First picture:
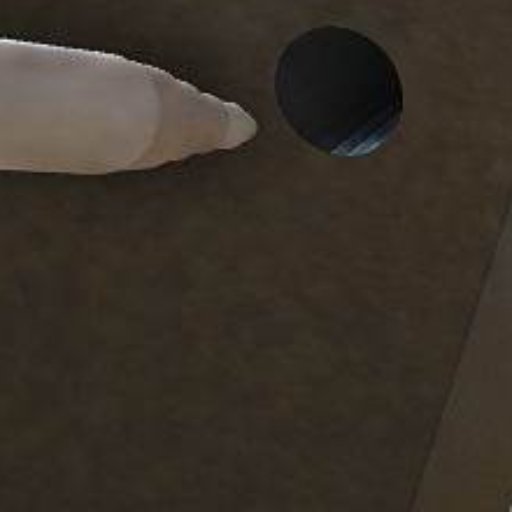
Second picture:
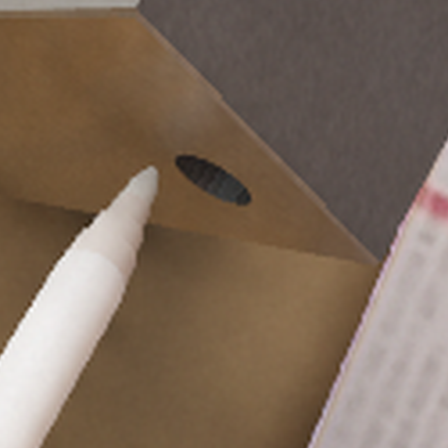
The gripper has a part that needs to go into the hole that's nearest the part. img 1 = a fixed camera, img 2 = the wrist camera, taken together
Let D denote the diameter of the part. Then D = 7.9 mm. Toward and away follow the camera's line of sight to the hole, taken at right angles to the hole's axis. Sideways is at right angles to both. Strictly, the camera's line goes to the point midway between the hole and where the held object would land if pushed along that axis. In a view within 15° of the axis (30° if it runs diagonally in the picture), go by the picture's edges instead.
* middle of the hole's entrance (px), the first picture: (338, 91)
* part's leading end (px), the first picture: (249, 128)
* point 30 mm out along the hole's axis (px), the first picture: (131, 243)
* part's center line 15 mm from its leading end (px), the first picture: (128, 116)
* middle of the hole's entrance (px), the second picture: (212, 180)
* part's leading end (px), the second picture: (153, 170)
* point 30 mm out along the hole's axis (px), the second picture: (83, 402)
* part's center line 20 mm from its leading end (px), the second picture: (82, 294)
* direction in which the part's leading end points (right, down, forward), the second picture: [0.43, -0.71, 0.56]
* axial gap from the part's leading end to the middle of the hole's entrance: 2.5 mm
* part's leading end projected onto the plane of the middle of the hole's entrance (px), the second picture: (164, 152)
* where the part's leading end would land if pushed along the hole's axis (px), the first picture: (265, 117)

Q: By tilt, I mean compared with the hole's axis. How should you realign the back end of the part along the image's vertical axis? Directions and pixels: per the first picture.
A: Tilt it down

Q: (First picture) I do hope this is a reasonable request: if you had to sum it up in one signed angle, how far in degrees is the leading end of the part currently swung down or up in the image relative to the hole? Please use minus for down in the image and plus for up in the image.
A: -21°

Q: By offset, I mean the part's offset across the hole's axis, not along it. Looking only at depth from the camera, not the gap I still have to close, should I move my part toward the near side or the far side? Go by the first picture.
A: Toward the near side.
